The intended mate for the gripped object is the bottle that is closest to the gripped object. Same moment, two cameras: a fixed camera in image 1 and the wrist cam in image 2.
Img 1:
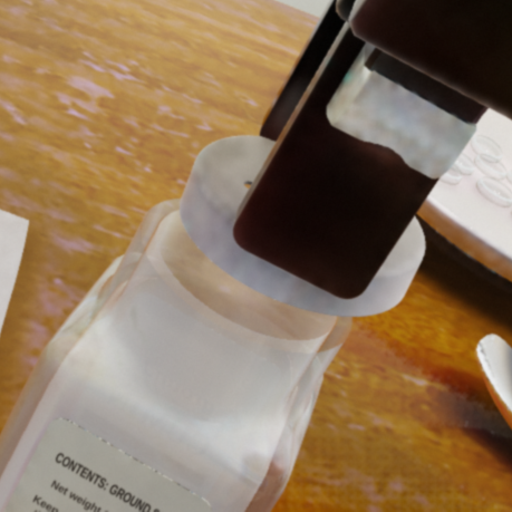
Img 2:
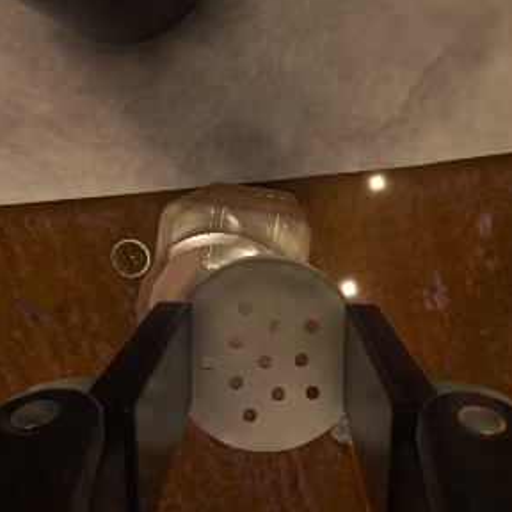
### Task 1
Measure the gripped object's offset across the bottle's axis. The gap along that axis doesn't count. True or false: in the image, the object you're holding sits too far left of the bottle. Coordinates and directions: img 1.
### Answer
False

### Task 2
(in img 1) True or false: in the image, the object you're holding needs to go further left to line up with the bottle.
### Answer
True

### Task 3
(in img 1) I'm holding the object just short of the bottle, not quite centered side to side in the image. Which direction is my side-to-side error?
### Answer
Rightward.

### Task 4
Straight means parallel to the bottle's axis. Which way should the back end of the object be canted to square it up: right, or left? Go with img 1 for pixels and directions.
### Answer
It should be canted right.

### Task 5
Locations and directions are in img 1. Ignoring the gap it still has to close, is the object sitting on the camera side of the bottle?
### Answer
No
